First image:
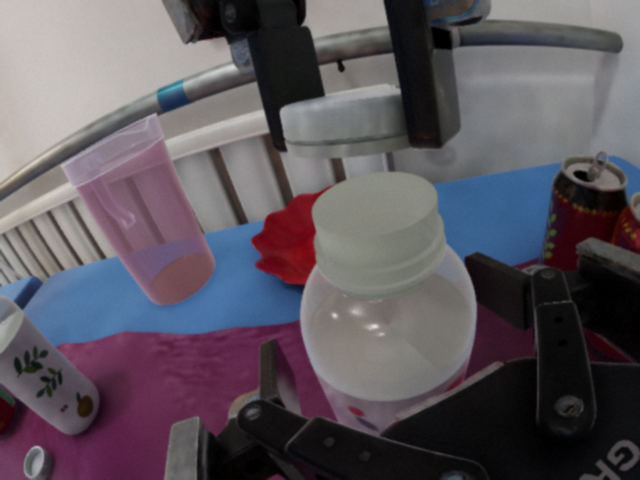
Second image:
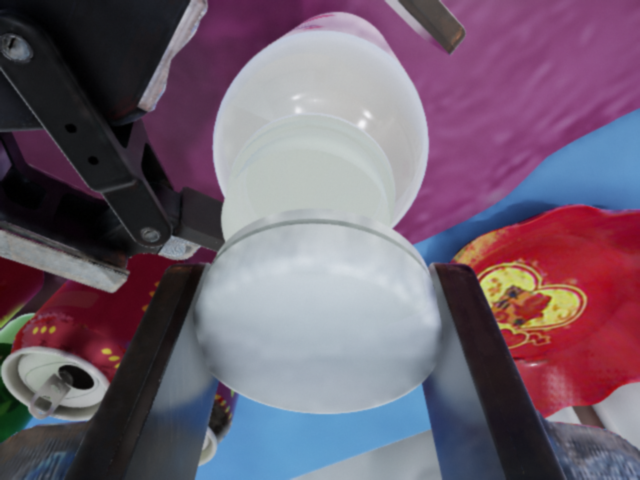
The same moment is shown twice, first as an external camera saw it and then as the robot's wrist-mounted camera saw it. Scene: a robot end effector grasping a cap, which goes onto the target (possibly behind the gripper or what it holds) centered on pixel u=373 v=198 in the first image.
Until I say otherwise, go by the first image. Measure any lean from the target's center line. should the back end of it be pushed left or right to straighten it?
left
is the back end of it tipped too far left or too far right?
right
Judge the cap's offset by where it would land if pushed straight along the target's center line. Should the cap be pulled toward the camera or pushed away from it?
pulled
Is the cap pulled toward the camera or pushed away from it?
pushed
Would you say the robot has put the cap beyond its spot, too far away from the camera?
Yes
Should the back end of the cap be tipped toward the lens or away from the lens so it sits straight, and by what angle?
Toward the lens, 6°
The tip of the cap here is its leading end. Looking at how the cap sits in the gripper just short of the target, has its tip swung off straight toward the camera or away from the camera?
Its tip has swung 6° toward the camera.
